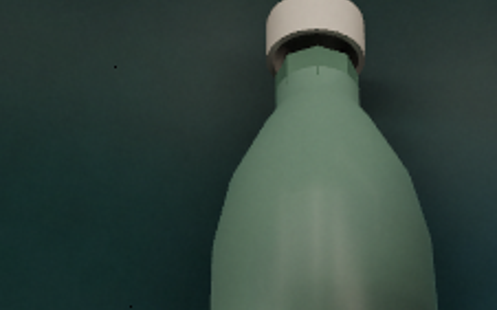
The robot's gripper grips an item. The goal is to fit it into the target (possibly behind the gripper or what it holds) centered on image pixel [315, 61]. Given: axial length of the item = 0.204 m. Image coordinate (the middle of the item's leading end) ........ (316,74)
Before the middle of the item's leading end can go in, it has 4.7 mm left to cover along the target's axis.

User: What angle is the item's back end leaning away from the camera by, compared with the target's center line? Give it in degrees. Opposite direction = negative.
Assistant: -5
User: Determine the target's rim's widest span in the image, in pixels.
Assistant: 85
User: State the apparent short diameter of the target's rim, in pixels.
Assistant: 54
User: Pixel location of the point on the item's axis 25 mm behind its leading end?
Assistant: (318,140)
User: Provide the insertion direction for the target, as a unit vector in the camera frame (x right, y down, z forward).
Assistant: [-0.01, -0.92, 0.39]
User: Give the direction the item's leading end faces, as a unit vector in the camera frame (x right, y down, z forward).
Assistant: [-0.02, -0.89, 0.46]
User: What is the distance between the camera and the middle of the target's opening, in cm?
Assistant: 29.6 cm
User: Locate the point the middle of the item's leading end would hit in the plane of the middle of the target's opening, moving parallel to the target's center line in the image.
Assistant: (316,62)
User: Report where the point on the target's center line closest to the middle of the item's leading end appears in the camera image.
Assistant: (315,74)
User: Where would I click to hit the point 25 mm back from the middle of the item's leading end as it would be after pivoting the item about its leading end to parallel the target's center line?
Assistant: (317,144)
